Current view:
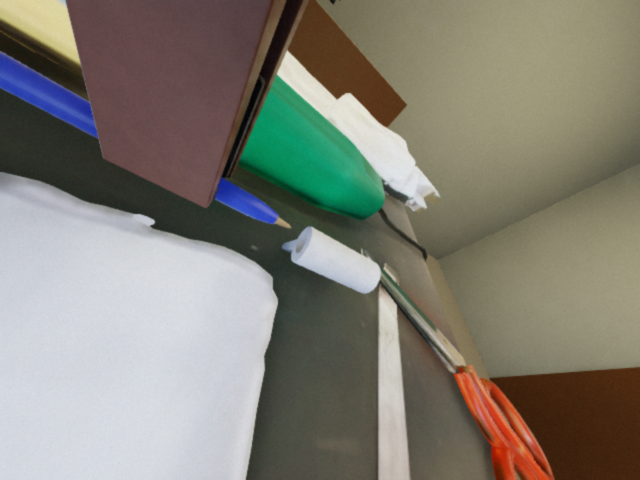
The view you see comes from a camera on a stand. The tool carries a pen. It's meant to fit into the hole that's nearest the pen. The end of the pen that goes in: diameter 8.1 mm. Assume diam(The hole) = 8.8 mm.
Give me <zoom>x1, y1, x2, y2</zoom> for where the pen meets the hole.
<zoom>230, 180, 340, 290</zoom>
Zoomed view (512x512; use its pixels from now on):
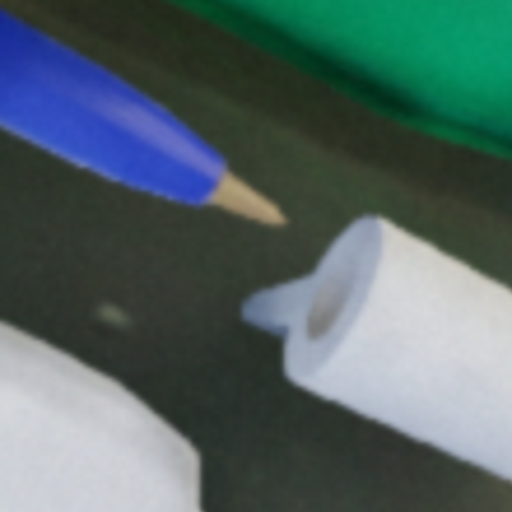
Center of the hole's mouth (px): (331, 296)
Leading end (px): (289, 225)
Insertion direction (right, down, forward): [0.81, 0.44, 0.40]
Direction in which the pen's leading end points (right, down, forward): [0.80, 0.44, 0.39]
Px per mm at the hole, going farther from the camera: 3.5
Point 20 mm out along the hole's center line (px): (128, 194)
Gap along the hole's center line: 6.2 mm
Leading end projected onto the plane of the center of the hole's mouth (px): (345, 255)
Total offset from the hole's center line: 4.5 mm
